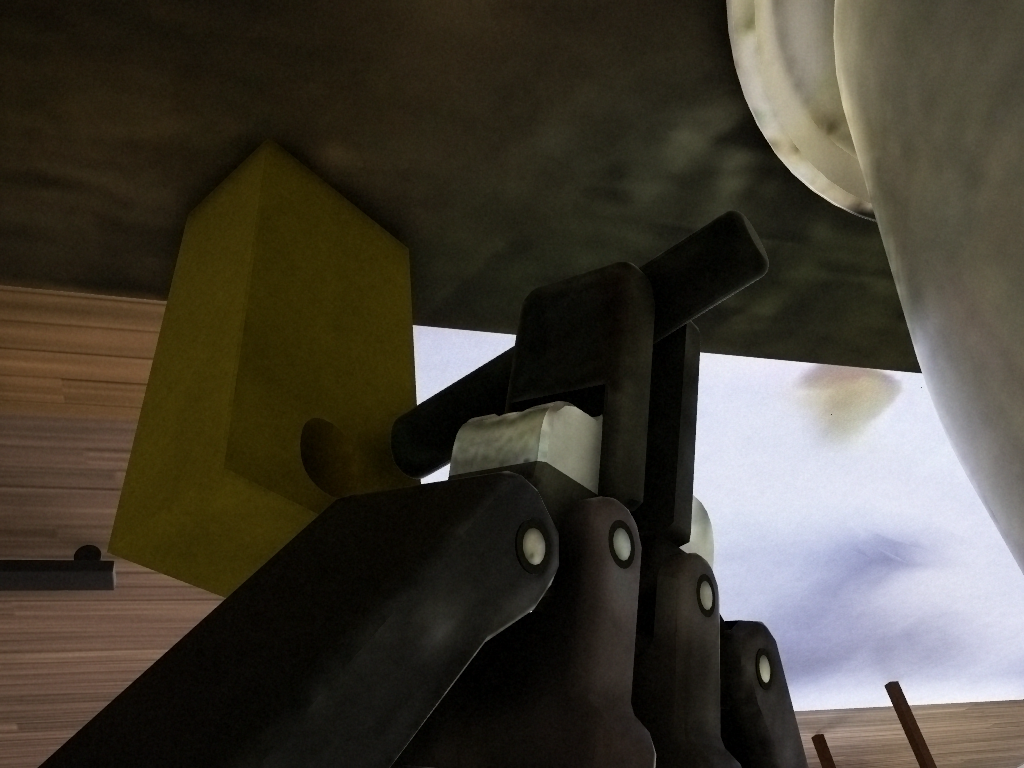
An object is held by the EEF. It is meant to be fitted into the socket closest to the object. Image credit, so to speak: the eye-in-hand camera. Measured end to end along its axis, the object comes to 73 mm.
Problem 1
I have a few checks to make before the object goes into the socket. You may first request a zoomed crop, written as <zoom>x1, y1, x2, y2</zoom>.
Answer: <zoom>240, 290, 520, 570</zoom>
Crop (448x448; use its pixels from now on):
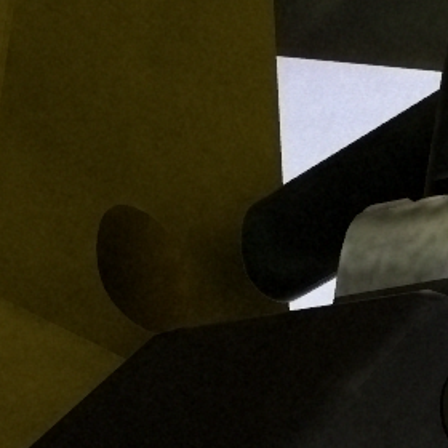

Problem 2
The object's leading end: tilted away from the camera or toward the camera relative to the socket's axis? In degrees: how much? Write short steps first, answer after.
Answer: Leading end at x=263, y=258
20 mm back along its center line: x=394, y=178
If it were straight, that would be at x=393, y=171
The difference has a component of 2.9 px toward the camera
At about 4.05 px/mm, that's 2.9 / 4.05 = 0.7 mm
Its tail end leans asin(0.7 / 20) = 2° that way, so its leading end points away from the camera
Final answer: away, 2 deg

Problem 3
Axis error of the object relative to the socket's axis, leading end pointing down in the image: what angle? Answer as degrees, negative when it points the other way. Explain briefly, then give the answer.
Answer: Leading end at x=263, y=258
20 mm back along its center line: x=394, y=178
If it were straight, that would be at x=393, y=171
The difference has a component of 5.7 px down in the image
At about 9.19 px/mm, that's 5.7 / 9.19 = 0.6 mm
Its tail end leans asin(0.6 / 20) = 2° that way, so its leading end points up in the image
Final answer: -2

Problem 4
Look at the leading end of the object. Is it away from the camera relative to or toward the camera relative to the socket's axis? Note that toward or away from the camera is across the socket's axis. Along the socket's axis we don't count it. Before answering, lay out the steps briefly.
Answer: Leading end at x=263, y=258, socket at x=144, y=268
Gap along the axis ≈ 4.7 mm
Pushed straight in, it lands at x=234, y=277
Its miss has a component of 69.2 px away from the camera
Scale that way ≈ 5.25 px/mm
Offset = 69.2 / 5.25 = 13.2 mm
Final answer: away

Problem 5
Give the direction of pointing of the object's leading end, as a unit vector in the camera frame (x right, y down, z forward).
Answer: [-0.77, 0.47, 0.44]

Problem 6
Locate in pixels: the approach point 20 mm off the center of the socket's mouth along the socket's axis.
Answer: x=277, y=176

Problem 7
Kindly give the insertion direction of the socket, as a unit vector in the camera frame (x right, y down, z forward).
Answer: [-0.76, 0.50, 0.41]

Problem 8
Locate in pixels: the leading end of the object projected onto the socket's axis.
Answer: x=174, y=247
